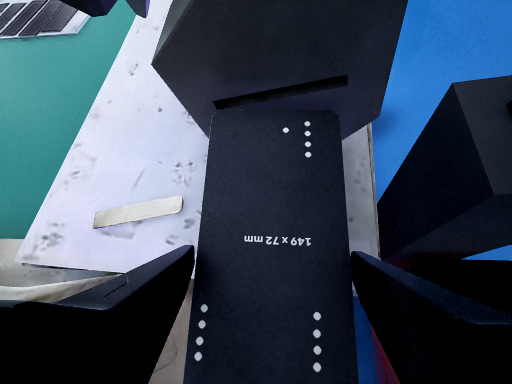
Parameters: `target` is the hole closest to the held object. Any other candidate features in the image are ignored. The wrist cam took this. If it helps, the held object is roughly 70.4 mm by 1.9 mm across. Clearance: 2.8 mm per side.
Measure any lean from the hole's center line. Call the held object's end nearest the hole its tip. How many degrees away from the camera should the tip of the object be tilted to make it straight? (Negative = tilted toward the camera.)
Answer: 6.9°
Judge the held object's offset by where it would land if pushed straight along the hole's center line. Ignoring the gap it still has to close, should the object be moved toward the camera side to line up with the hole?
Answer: Yes
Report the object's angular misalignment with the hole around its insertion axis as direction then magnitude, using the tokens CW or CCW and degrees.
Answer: CW 14.0
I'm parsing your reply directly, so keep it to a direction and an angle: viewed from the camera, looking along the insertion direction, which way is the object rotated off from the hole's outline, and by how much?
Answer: clockwise 14.0°
